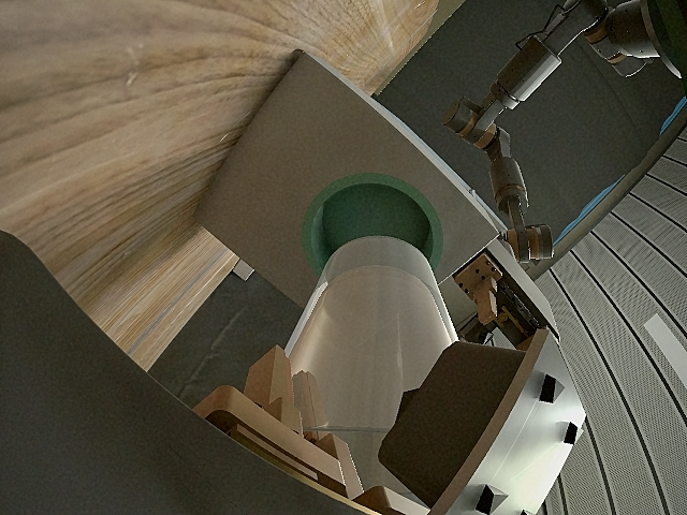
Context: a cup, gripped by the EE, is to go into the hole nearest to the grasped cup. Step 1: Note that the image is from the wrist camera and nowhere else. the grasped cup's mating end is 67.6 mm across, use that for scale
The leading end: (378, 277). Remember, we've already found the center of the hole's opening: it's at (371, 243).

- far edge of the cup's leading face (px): (369, 312)
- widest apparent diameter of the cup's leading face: 106 px
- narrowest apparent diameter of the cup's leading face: 78 px
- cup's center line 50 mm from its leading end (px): (374, 352)
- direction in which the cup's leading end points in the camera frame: [0.10, -0.63, 0.77]
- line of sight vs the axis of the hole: 25.9°
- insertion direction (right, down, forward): [0.17, -0.46, 0.87]
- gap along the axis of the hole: 9.5 mm
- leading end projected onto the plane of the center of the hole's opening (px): (379, 269)
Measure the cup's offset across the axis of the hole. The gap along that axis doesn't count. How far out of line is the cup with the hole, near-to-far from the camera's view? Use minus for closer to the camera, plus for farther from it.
+15.4 mm
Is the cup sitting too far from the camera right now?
Yes
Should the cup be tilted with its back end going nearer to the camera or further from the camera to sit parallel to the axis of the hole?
nearer
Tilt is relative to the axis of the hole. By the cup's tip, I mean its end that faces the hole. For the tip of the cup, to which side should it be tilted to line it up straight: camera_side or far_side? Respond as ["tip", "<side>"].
["tip", "far_side"]
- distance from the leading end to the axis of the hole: 17.1 mm
